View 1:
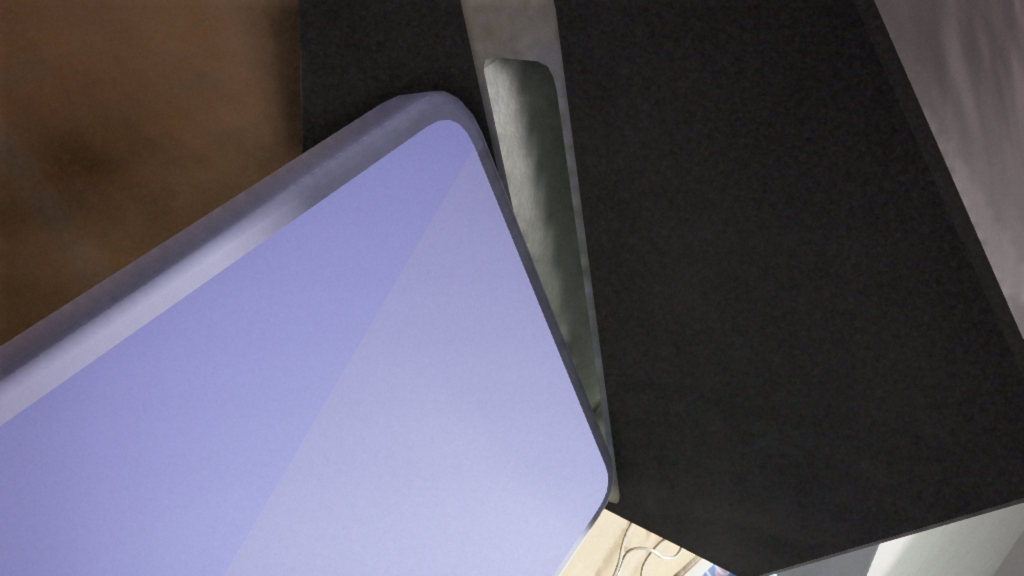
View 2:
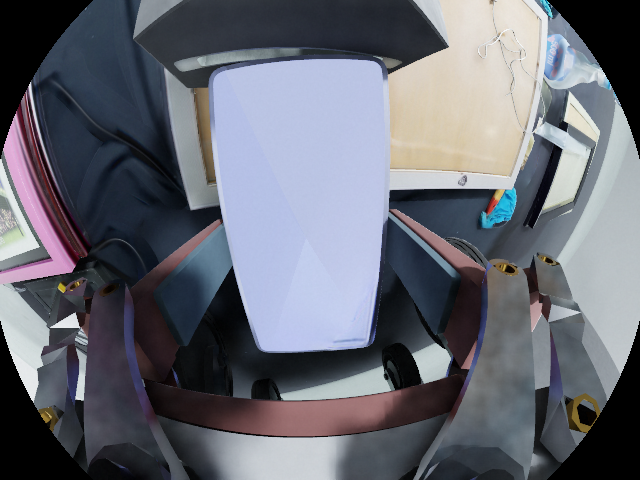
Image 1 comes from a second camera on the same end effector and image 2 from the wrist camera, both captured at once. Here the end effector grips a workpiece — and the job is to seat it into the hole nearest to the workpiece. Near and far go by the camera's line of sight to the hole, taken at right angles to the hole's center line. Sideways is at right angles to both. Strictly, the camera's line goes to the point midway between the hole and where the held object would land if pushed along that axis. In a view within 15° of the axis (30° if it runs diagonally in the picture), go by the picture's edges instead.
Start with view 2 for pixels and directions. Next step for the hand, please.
Tilt the workpiece's tail end 2 degrees closer to the camera, pivoting on its leading end. Turn it 12 degrees clockwise, as seen from its tail end. Shift the workpiece 0.7 mm left and 4.0 mm closer to the camera. Then push it straight in.
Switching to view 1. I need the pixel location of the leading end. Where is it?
[538, 313]
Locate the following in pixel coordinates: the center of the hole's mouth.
[560, 312]
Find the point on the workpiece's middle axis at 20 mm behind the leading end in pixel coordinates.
[447, 411]
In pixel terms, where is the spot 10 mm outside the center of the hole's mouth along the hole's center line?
[520, 360]
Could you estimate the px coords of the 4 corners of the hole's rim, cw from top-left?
[480, 55], [552, 62], [611, 475], [564, 453]
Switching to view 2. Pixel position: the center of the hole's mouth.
[294, 53]
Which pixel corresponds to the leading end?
[296, 58]
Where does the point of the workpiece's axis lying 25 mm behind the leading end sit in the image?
[298, 114]
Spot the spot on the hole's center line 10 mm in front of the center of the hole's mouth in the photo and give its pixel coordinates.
[294, 75]
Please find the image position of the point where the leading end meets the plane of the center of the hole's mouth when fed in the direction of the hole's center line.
[296, 57]
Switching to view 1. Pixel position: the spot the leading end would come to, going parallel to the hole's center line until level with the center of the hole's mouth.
[539, 312]
